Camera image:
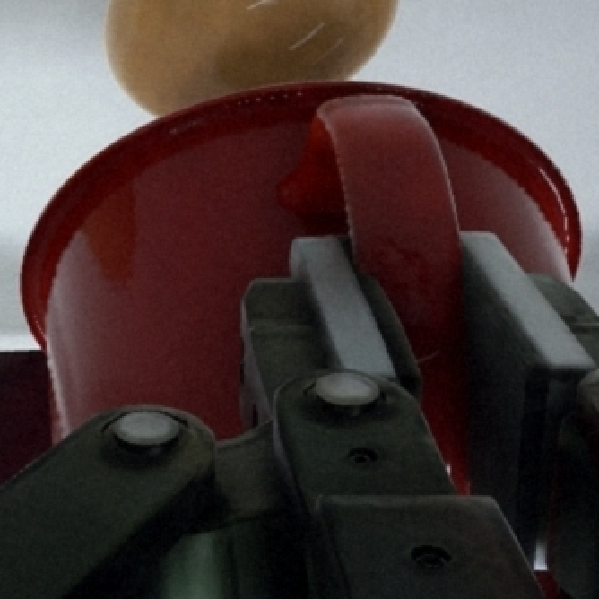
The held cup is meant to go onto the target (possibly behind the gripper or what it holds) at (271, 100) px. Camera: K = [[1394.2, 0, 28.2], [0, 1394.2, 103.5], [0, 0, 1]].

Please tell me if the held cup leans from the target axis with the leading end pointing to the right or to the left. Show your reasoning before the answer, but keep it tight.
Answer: Leading end at [291, 268]
10 mm back along its center line: [299, 315]
If it were straight, that would be at [298, 324]
The difference has a component of 2.0 px to the right
At about 6.16 px/mm, that's 2.0 / 6.16 = 0.3 mm
Its back end leans asin(0.3 / 10) = 2° that way, so its leading end points to the left
Final answer: Left
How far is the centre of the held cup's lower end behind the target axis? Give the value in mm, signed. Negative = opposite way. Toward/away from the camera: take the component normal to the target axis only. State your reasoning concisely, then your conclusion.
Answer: Leading end at [291, 268], target at [271, 100]
Gap along the axis ≈ 34.9 mm
Pushed straight on, it lands at [266, 89]
Its miss has a component of 11.0 px toward the viewer
Scale that way ≈ 2.67 px/mm
Offset = 11.0 / 2.67 = 4.1 mm
Final answer: -4.1
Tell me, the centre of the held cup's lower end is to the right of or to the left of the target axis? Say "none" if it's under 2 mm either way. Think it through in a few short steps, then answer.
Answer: Leading end at [291, 268], target at [271, 100]
Gap along the axis ≈ 34.9 mm
Pushed straight on, it lands at [266, 89]
Its miss has a component of 3.0 px to the left
Scale that way ≈ 5.55 px/mm
Offset = 3.0 / 5.55 = 0.5 mm
Final answer: none
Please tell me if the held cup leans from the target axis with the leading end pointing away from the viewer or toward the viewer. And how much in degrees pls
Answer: 16 degrees away
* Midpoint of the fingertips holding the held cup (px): [386, 308]
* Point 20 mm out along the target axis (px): [284, 198]
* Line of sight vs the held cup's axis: 52 degrees
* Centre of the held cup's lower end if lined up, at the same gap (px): [295, 276]
